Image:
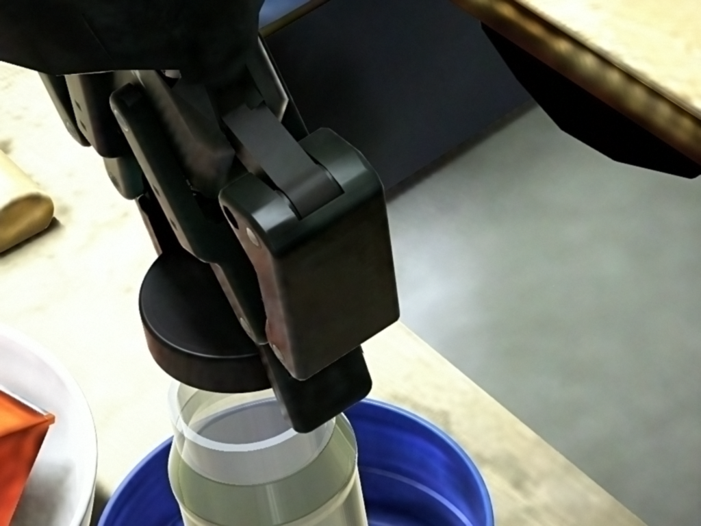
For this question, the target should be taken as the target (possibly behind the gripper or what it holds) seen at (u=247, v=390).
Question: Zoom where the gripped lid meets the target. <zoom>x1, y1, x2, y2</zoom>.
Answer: <zoom>110, 166, 470, 526</zoom>
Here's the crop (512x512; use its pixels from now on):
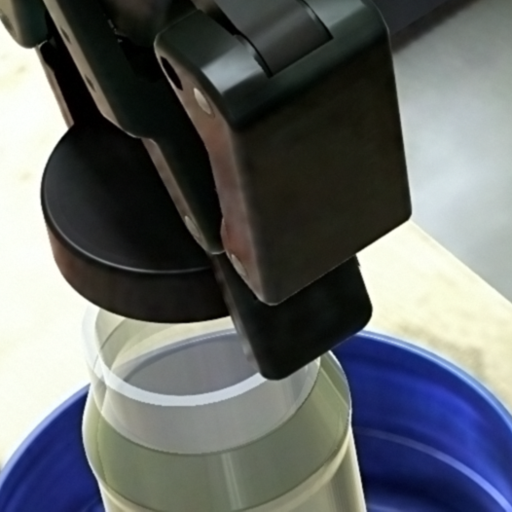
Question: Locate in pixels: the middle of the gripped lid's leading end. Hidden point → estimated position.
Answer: [196, 218]
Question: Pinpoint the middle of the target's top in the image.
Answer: [195, 320]
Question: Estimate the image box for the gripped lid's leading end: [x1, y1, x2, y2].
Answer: [50, 118, 343, 324]
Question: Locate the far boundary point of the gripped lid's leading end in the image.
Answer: [175, 122]
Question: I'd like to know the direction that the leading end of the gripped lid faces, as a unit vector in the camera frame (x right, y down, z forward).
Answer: [0.13, 0.73, 0.67]
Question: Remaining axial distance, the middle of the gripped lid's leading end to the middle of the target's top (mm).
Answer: 25 mm
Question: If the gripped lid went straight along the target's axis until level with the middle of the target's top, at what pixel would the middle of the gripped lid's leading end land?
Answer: [218, 319]
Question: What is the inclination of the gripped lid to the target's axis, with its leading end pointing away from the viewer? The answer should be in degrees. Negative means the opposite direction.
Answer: -1
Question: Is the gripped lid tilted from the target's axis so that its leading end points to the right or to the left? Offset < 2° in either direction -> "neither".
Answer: neither
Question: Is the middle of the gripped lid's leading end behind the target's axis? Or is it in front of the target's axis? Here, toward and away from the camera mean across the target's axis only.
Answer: In front
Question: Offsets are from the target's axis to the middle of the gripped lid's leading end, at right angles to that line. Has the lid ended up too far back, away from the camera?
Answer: No
